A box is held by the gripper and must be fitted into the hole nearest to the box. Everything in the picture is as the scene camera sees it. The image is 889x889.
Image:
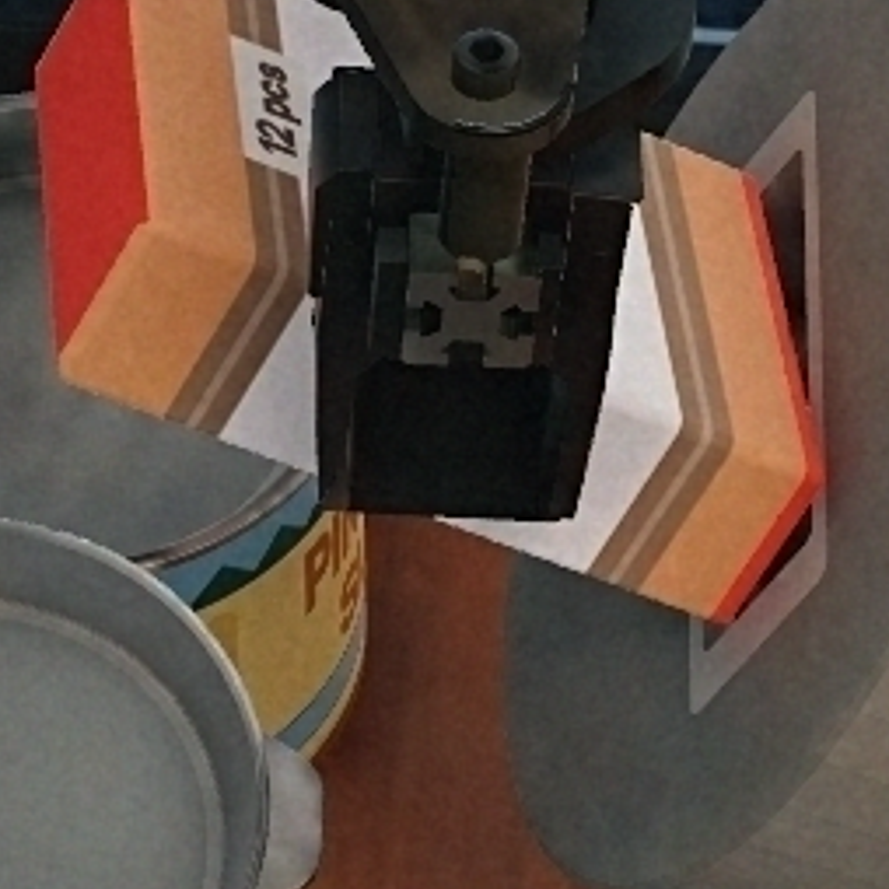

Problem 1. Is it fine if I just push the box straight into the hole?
Not yet. Roll the box 14° clockwise, as seen from its back end. Then slide it straight in.

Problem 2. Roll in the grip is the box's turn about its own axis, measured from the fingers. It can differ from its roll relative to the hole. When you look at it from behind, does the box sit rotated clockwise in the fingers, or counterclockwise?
counterclockwise

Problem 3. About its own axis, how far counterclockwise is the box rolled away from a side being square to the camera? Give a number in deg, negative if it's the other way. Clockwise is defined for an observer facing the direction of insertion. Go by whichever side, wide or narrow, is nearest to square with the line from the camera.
-32
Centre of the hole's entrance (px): [753, 396]
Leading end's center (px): [745, 397]
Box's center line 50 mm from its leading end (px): [288, 221]
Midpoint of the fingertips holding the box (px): [429, 271]
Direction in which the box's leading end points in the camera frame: [0.87, 0.32, 0.38]
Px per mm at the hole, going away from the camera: 4.3
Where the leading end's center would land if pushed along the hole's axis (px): [751, 400]
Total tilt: 1°
